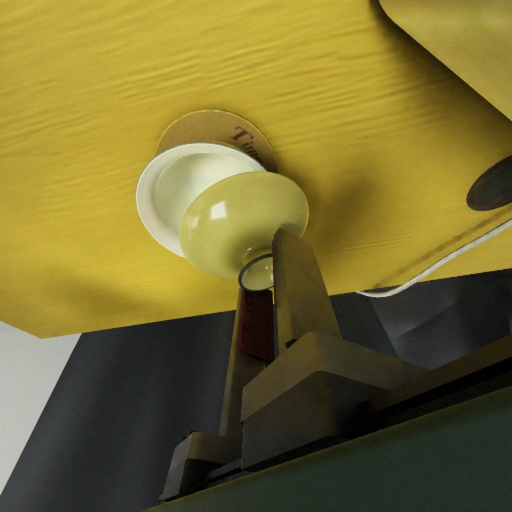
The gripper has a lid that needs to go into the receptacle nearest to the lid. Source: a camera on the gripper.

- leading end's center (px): [247, 232]
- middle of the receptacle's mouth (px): [212, 217]
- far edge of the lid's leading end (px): [241, 273]
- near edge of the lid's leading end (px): [256, 170]
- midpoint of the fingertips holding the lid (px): [272, 268]
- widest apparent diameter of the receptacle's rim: 143 px
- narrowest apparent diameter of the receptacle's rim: 113 px
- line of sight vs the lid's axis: 45.1°
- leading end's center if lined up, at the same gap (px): [209, 236]
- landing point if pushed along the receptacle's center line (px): [247, 213]
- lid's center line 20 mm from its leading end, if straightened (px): [248, 258]

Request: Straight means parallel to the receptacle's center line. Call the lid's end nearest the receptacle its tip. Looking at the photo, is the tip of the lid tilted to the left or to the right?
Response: To the left.

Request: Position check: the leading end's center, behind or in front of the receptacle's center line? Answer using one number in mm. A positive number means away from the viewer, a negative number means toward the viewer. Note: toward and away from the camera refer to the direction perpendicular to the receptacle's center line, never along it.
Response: -5.3

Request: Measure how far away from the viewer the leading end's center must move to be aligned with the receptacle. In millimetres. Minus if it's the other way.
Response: 5.3
